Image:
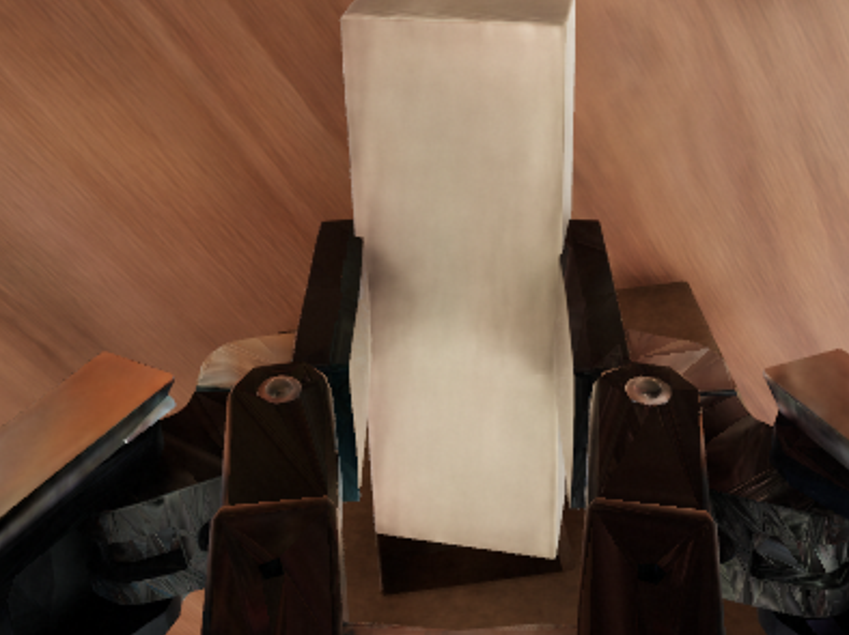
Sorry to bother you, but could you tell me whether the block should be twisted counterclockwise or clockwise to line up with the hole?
Counterclockwise
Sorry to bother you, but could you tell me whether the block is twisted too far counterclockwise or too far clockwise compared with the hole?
Clockwise
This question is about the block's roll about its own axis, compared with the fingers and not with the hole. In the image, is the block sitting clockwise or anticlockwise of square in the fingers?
clockwise
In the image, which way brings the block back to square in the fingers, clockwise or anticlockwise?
anticlockwise
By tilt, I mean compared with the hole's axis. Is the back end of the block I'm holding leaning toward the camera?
No.
